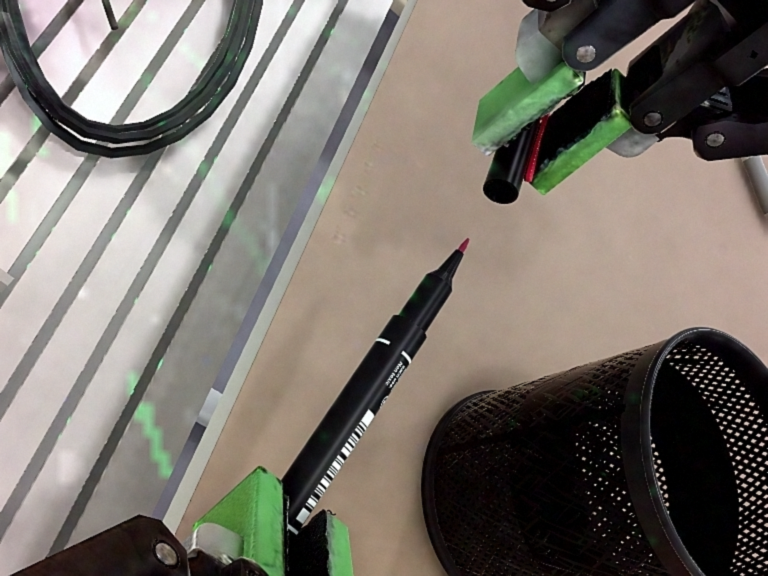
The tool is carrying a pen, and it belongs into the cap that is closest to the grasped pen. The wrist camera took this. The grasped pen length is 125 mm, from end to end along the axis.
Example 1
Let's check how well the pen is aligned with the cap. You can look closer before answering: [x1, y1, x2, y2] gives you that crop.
[330, 90, 590, 350]
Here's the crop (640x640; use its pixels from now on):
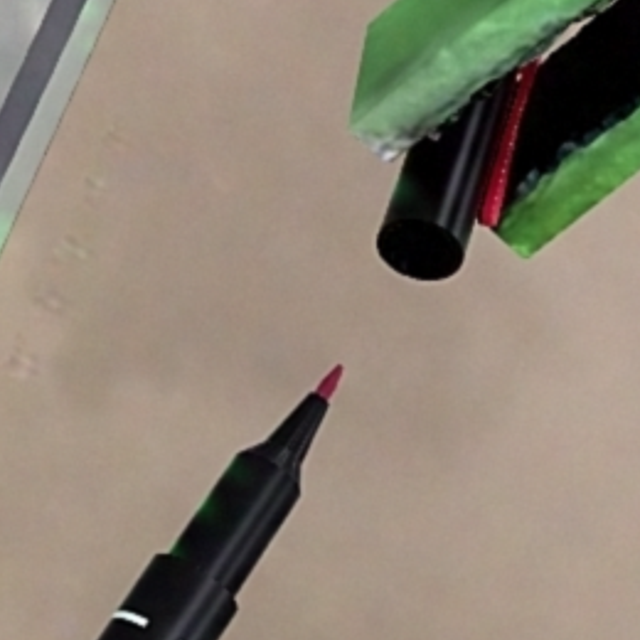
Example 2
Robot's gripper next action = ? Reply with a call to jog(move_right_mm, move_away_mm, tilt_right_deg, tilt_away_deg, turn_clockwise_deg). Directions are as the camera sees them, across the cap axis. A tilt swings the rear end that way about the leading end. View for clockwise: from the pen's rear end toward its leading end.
jog(4.4, 5.1, 14, -11, 0)
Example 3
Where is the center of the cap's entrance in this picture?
(419, 250)
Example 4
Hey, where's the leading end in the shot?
(341, 365)
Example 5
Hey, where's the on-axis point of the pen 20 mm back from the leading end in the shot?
(248, 504)
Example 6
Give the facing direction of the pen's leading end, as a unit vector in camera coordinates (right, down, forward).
[0.54, -0.78, 0.32]
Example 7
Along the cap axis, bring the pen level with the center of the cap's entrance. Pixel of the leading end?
(393, 212)
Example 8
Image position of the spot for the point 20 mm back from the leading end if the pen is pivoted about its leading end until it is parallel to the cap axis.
(294, 506)
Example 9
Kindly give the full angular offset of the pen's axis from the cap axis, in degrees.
18
